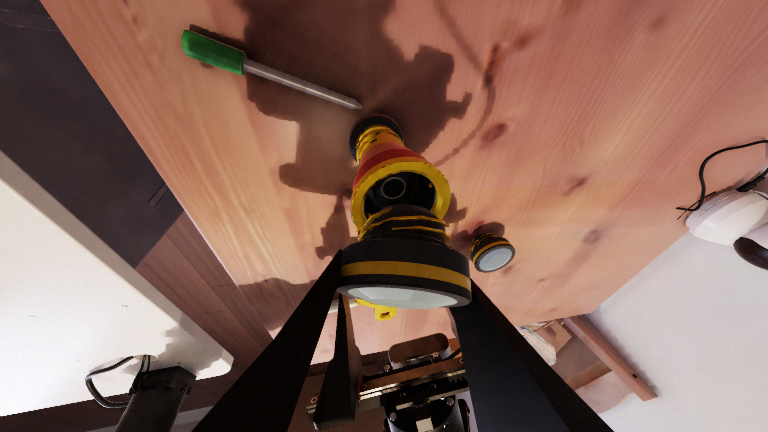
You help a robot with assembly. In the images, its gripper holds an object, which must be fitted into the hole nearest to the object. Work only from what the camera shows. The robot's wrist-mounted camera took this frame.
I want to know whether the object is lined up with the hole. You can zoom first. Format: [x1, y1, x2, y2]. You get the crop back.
[260, 110, 520, 370]
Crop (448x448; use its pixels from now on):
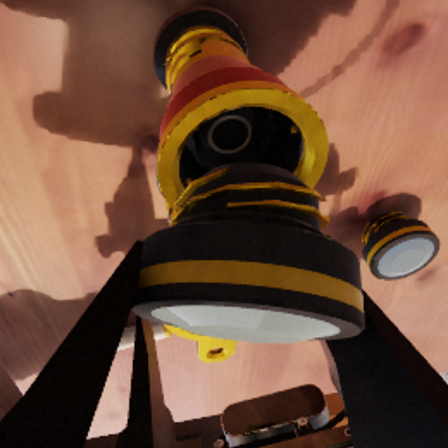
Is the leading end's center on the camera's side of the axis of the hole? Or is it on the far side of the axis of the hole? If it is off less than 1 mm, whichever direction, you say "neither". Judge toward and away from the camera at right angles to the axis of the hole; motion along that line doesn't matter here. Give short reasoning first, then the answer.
Leading end at (251, 187), hole at (244, 169)
Gap along the axis ≈ 15.4 mm
Pushed straight in, it lands at (238, 155)
Its miss has a component of 15.2 px towards the camera
Scale that way ≈ 2.56 px/mm
Offset = 15.2 / 2.56 = 5.9 mm
Final answer: camera's side
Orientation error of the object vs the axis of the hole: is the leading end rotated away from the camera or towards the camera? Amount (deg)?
towards, 18°
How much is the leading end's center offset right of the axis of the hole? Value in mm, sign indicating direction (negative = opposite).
-0.2
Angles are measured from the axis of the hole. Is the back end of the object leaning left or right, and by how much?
Left, 22°
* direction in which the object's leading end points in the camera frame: [0.10, -0.88, 0.46]
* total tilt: 28°
